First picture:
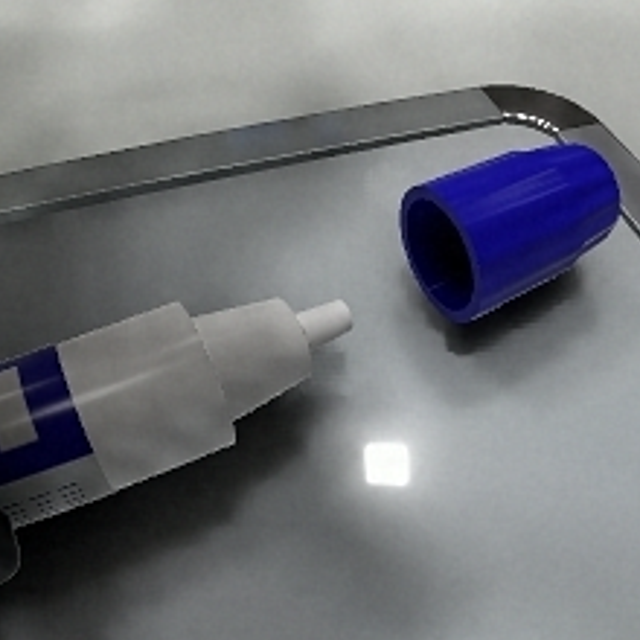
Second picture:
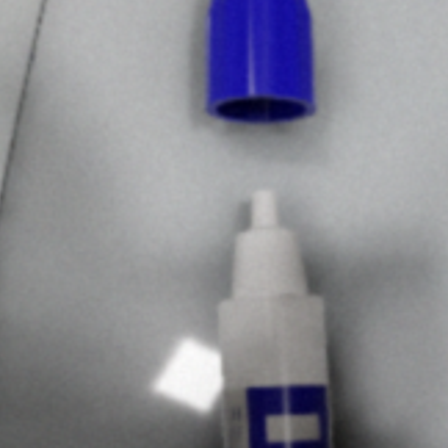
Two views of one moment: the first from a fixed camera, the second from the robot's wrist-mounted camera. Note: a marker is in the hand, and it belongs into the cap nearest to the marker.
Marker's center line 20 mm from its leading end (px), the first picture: (190, 377)
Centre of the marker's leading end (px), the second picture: (263, 193)
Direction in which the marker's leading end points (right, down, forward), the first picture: [0.89, -0.30, 0.34]
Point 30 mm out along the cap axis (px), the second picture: (262, 287)
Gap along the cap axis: 13.7 mm
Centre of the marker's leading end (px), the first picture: (344, 315)
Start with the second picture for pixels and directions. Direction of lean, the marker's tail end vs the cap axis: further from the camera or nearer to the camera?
Nearer
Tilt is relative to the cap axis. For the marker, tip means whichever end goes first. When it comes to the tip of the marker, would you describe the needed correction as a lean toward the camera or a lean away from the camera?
Toward
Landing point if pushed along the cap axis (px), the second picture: (262, 114)
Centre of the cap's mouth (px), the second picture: (261, 109)
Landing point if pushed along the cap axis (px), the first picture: (438, 275)
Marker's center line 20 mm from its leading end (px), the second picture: (270, 310)
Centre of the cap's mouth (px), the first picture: (438, 255)
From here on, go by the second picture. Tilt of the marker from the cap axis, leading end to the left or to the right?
Left
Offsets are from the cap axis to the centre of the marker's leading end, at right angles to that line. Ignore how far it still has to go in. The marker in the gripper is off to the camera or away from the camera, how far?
Away from the camera, 3.1 mm.
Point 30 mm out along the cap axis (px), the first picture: (212, 345)
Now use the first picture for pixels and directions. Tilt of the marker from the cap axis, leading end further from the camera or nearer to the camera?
Further
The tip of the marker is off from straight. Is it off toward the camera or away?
away
